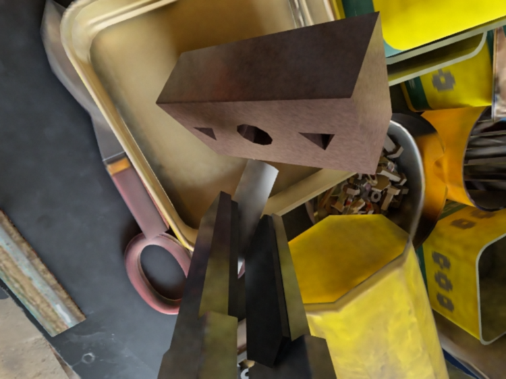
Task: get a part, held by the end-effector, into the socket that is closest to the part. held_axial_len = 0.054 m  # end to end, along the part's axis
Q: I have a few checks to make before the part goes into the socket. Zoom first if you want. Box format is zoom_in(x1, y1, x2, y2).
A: zoom_in(170, 100, 360, 290)
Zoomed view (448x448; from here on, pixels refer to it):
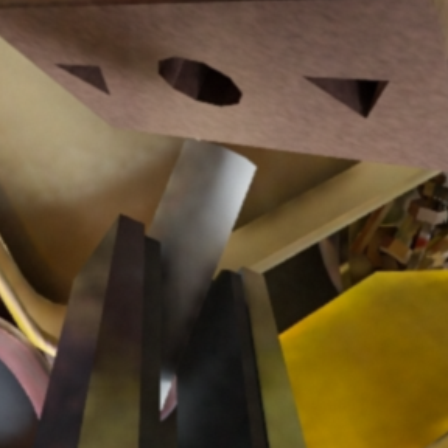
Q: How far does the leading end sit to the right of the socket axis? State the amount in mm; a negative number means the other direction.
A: +7.5
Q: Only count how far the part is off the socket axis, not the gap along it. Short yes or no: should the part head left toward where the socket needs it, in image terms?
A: Yes
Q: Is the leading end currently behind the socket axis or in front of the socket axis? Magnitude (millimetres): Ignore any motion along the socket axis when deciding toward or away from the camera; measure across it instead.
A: 1.1 mm in front
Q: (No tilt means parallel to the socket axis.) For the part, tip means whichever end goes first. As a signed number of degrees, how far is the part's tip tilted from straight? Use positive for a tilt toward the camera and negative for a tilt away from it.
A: +5°
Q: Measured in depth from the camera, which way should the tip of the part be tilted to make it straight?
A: Away from the camera
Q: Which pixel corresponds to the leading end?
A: (220, 155)
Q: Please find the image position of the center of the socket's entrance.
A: (199, 83)
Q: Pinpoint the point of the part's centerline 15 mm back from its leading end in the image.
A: (185, 243)
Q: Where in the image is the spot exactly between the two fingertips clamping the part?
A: (169, 282)
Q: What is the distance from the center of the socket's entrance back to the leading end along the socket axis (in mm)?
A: 10.6
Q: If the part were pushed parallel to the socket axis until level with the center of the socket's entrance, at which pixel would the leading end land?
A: (243, 97)
